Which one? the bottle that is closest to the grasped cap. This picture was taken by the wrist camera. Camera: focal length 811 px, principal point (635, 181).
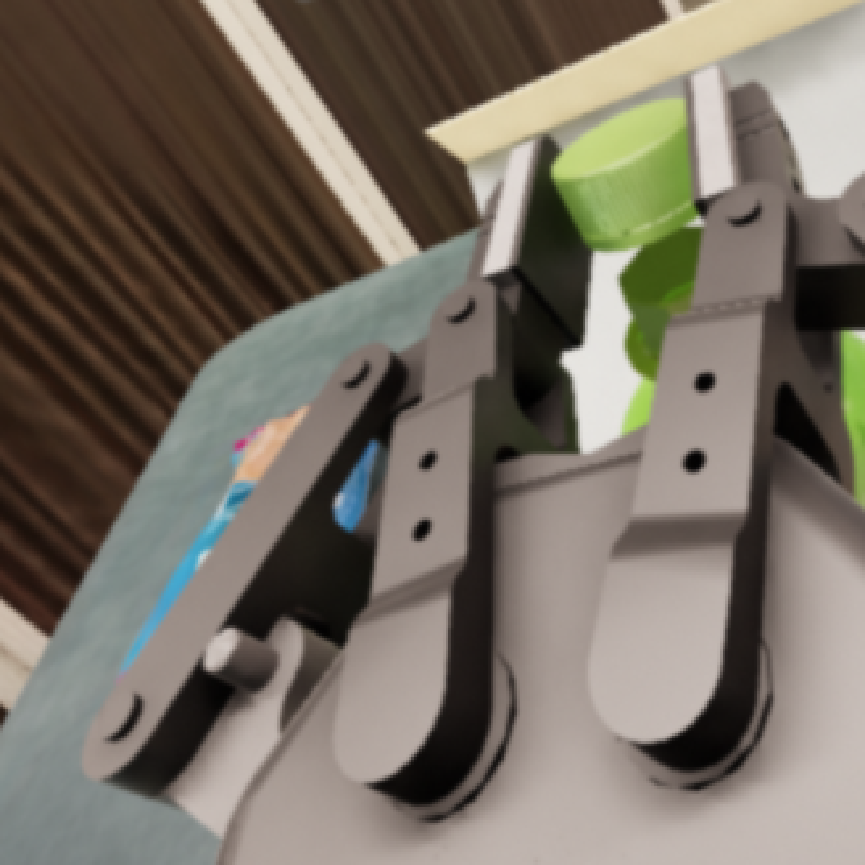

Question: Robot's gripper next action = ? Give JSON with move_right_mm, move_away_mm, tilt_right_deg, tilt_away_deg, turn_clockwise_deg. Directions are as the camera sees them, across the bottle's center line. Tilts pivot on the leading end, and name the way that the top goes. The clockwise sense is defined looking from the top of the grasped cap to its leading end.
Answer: {"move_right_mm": -1.5, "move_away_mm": -4.2, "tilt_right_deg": 1, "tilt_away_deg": -7, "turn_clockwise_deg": 0}
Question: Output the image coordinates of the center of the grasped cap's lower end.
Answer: (656, 206)
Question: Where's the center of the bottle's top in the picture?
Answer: (675, 264)
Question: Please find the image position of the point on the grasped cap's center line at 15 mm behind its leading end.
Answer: (621, 138)
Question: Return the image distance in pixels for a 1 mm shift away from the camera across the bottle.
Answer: 2.8
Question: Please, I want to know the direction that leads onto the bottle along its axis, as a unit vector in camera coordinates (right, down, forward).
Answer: [0.39, 0.81, 0.44]
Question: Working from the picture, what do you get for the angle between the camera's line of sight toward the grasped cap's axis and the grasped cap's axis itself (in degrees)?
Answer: 69°
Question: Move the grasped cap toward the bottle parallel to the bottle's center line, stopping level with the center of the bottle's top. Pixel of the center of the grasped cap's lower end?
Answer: (677, 250)
